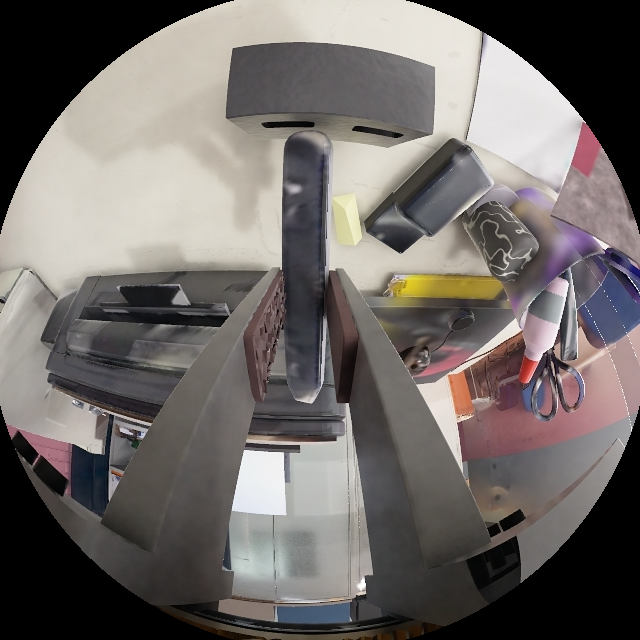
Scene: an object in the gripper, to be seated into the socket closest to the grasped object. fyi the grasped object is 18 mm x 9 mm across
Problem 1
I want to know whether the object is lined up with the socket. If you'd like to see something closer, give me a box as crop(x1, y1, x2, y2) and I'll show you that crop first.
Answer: crop(200, 80, 440, 320)
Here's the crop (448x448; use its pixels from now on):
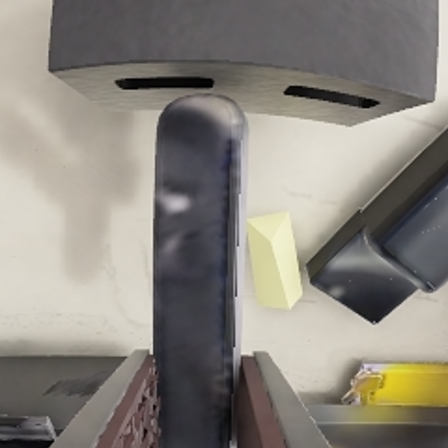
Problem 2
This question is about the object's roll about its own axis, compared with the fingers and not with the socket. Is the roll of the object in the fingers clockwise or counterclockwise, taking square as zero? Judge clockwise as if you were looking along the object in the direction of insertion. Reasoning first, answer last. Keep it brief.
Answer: Across its leading end, its midline runs from (175, 101) to (233, 96)
Square in the fingers, that would run from (174, 98) to (234, 99)
So it's rolled about 15° counterclockwise
=> counterclockwise
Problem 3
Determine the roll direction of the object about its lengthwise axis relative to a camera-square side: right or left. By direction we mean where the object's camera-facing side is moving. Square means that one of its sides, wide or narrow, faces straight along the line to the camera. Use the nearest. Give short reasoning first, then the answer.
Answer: Across its leading end, its midline runs from (175, 101) to (233, 96)
Square to the camera, that would run from (174, 98) to (234, 99)
So it's rolled about 17° left
=> left
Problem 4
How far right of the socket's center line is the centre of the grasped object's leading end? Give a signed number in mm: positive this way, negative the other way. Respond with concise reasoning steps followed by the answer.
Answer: Leading end at (204, 98), socket at (164, 83)
Gap along the axis ≈ 3.0 mm
Pushed straight in, it lands at (205, 85)
Its miss has a component of 40.3 px right
Scale that way ≈ 4.99 px/mm
Offset = 40.3 / 4.99 = 8.1 mm
=> 8.1
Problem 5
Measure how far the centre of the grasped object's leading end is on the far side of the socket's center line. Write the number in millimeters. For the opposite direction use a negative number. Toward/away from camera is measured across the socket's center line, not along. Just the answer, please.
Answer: 1.8
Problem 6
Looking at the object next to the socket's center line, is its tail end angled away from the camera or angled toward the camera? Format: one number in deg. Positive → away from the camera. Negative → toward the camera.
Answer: -10
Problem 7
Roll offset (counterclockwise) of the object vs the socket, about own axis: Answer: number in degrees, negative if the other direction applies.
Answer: 17
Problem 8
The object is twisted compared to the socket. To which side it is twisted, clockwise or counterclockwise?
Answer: Counterclockwise
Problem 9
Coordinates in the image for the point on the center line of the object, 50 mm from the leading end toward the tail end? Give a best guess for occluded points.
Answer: (197, 327)
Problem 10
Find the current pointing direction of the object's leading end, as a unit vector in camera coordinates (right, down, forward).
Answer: [0.03, -0.91, -0.42]
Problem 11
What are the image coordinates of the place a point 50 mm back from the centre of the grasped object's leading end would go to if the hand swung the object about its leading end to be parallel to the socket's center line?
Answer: (195, 318)
